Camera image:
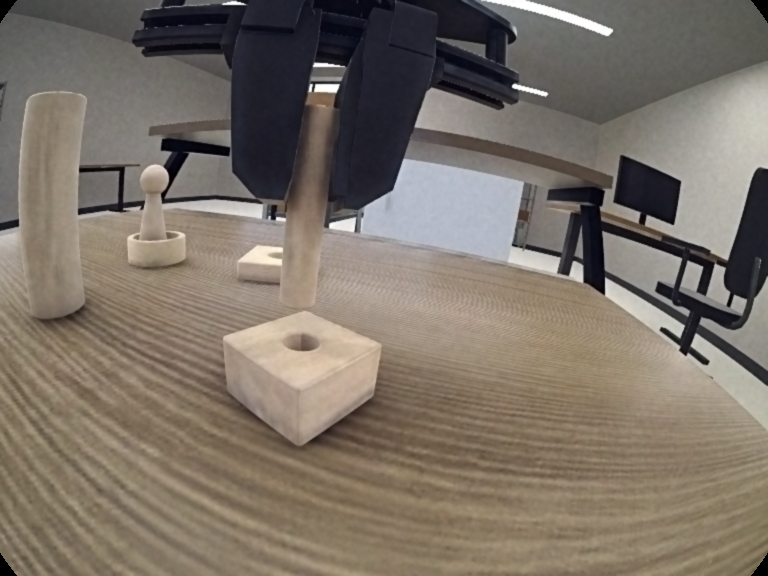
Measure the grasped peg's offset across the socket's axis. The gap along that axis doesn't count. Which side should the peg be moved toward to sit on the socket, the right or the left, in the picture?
right
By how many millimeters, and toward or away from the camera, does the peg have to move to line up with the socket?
3.1 mm toward the camera.
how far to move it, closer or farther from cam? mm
closer, 3.1 mm
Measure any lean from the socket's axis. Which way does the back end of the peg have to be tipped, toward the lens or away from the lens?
Away from the lens
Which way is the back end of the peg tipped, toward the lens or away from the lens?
Toward the lens
